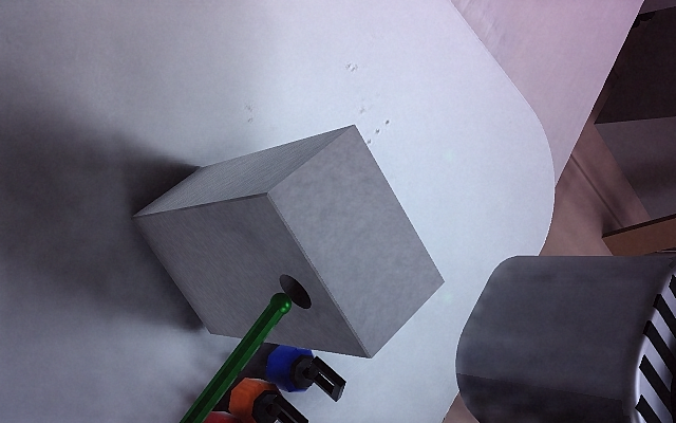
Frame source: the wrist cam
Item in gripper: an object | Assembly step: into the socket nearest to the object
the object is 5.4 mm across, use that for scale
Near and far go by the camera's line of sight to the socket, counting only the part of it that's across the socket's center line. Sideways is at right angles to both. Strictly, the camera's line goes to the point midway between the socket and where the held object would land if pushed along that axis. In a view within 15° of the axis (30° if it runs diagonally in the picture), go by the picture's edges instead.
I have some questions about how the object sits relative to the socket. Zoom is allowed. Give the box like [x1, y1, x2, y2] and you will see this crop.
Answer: [140, 130, 370, 360]
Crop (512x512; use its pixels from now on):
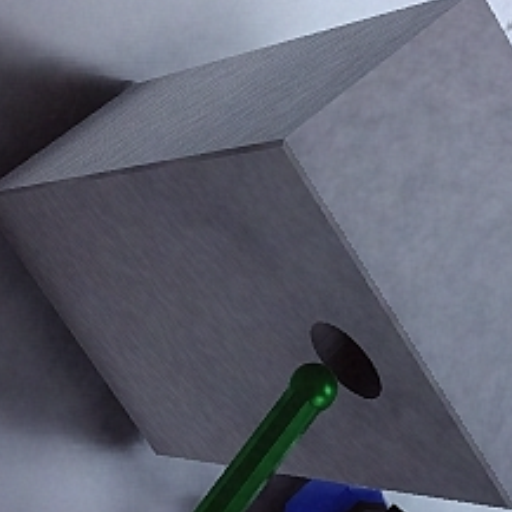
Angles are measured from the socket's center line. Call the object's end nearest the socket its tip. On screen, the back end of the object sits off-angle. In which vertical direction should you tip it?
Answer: Up
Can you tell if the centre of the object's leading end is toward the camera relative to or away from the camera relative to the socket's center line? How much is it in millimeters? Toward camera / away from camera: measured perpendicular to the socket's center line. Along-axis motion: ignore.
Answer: Toward, 9.6 mm
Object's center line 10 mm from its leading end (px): (271, 443)
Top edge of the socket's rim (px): (312, 324)
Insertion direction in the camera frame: [0.66, -0.56, 0.50]
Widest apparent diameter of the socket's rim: 97 px
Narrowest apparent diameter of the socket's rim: 39 px
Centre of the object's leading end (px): (328, 367)
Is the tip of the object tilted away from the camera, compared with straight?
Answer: No
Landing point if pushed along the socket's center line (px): (367, 332)
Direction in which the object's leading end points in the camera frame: [0.59, -0.77, 0.25]
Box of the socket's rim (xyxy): [310, 321, 381, 398]
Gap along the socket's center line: 6.2 mm
